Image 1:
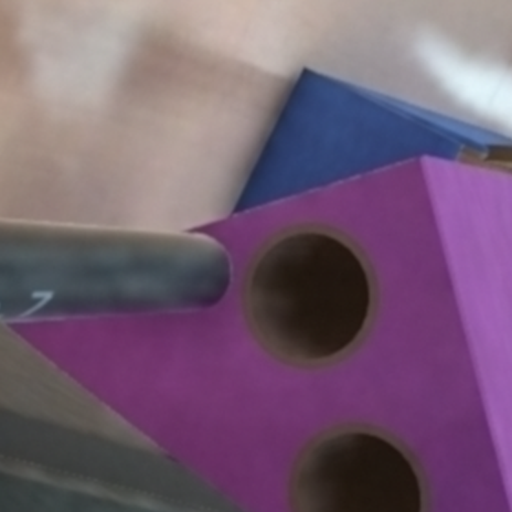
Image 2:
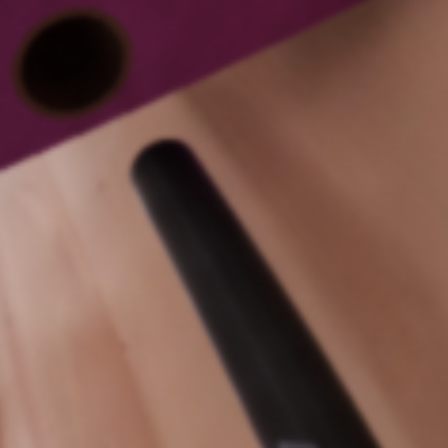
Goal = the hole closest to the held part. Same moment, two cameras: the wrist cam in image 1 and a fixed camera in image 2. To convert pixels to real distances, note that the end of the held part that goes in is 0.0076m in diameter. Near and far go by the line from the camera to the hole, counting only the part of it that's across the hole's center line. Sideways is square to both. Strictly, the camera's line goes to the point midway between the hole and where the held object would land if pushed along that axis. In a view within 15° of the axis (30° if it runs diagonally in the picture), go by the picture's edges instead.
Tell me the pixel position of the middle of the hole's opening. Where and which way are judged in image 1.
x=308, y=296
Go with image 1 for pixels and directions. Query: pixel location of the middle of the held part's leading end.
x=204, y=272
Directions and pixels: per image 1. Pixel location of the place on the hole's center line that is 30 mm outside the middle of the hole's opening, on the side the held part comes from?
x=175, y=299
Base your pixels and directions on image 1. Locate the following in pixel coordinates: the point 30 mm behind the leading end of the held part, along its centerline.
x=44, y=271
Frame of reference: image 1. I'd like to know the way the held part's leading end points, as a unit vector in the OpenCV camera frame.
[0.51, -0.01, 0.86]
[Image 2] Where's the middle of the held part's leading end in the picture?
x=155, y=158
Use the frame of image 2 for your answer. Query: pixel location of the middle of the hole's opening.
x=73, y=65
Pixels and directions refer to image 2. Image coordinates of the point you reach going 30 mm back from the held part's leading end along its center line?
x=289, y=391
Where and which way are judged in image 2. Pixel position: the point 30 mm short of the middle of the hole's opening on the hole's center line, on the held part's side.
x=175, y=228
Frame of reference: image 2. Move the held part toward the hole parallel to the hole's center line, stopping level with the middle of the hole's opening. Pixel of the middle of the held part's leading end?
x=100, y=76
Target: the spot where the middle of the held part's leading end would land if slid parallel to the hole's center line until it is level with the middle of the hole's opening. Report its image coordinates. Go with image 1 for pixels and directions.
x=278, y=273
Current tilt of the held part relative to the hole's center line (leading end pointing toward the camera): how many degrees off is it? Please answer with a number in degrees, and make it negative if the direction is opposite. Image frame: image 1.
-2
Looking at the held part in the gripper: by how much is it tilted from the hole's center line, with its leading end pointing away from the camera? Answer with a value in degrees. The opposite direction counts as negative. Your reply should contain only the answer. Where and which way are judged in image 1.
2
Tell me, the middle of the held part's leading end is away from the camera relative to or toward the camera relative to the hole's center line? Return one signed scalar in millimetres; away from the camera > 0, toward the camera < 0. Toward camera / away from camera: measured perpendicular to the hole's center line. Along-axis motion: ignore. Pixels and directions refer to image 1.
3.3
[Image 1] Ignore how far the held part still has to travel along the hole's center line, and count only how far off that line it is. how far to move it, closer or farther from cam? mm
closer, 3.3 mm
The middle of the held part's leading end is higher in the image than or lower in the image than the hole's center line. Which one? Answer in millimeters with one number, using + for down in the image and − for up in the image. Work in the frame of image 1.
-2.4
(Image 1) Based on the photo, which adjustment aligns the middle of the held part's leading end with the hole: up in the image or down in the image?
down
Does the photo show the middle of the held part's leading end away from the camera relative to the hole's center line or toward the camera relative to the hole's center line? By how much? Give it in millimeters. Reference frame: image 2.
away, 3.6 mm
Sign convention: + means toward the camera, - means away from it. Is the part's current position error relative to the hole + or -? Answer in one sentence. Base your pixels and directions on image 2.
The error is -.
